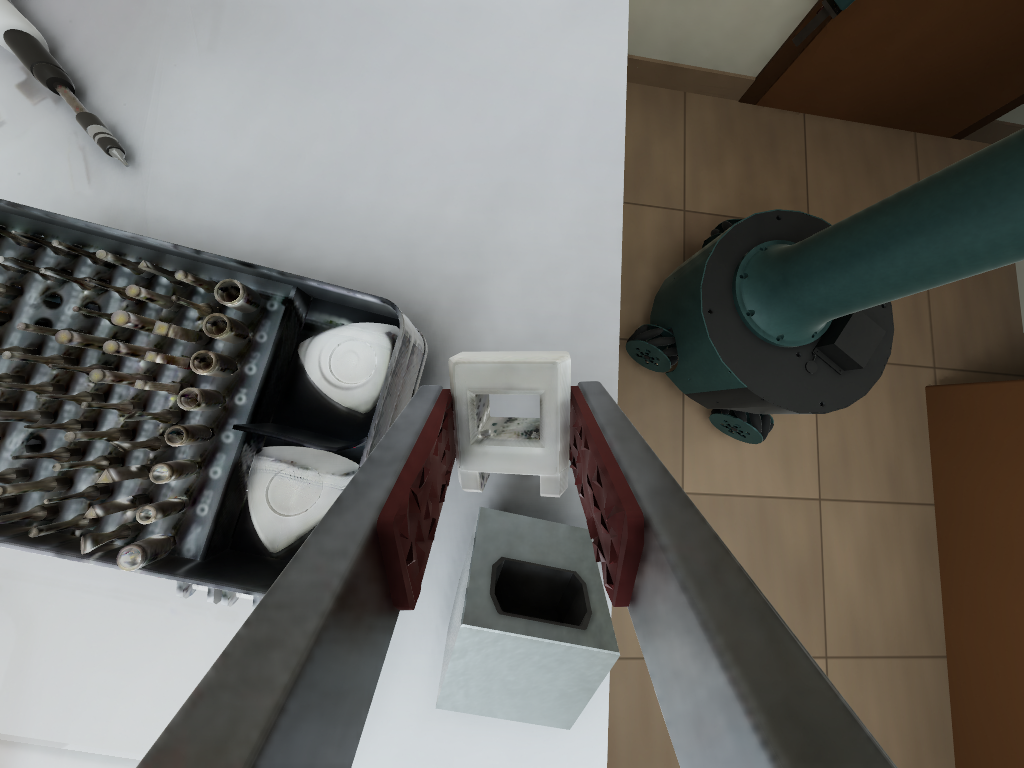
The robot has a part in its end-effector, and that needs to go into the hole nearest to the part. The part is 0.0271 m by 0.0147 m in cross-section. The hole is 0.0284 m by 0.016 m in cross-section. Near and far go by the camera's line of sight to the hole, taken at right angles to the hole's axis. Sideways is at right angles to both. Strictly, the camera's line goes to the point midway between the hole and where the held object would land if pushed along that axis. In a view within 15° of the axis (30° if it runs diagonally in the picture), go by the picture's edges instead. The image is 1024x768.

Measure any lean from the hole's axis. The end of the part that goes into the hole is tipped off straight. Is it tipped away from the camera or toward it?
toward
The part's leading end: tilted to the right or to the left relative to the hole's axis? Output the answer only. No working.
right
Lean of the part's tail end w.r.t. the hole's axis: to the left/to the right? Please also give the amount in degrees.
left, 18°
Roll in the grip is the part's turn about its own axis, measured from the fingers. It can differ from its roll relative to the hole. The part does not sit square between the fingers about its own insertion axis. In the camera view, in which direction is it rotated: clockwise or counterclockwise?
Clockwise
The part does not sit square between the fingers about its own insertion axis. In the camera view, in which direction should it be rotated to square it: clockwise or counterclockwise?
Counterclockwise
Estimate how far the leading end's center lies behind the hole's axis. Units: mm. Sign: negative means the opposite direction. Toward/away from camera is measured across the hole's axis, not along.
-6.3
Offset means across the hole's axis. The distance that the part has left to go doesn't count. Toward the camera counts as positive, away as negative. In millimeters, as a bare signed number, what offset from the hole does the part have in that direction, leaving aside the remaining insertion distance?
6.3
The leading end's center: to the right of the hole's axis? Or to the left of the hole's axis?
left
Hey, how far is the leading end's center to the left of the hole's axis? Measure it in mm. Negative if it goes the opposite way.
16.9
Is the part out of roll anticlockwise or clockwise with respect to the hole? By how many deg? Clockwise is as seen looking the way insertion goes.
clockwise, 8°
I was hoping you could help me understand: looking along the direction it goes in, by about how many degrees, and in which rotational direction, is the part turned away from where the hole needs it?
8° clockwise
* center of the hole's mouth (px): x=540, y=590
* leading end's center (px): x=513, y=485
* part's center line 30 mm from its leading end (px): x=509, y=368
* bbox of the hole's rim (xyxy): [494, 560, 587, 625]
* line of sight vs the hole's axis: 38°
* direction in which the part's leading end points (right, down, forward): [0.03, 0.97, 0.25]
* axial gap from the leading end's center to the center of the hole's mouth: 37.5 mm
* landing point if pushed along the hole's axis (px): x=482, y=581
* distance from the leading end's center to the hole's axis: 18.0 mm
